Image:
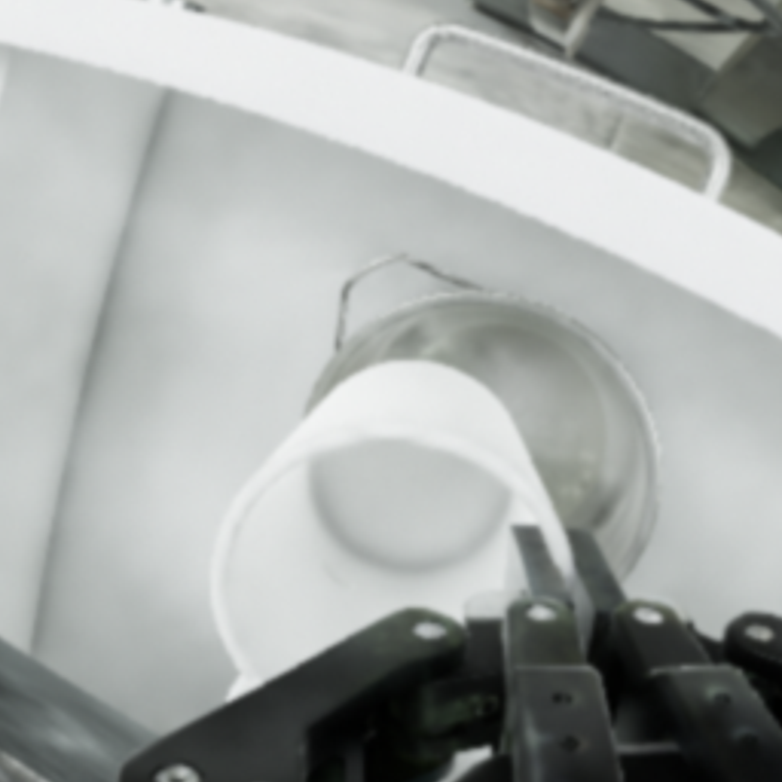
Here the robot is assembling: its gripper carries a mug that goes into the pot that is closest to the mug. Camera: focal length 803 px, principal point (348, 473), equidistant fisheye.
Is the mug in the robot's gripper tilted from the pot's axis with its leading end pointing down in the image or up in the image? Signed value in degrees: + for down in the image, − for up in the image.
0
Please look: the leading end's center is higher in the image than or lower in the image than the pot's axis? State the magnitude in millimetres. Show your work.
Leading end at (411, 470), pot at (473, 479)
Gap along the axis ≈ 28.4 mm
Pushed straight in, it lands at (431, 444)
Its miss has a component of 31.2 px up in the image
Scale that way ≈ 2.98 px/mm
Offset = 31.2 / 2.98 = 10.5 mm
So: 10.5 mm higher
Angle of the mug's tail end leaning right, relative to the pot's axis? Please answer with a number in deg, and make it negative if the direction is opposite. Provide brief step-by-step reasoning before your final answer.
Leading end at (411, 470)
50 mm back along its center line: (400, 538)
If it were straight, that would be at (362, 533)
The difference has a component of 38.0 px right
At about 4.22 px/mm, that's 38.0 / 4.22 = 9.0 mm
Its tail end leans asin(9.0 / 50) = 10° that way, so its leading end points left
So: 10
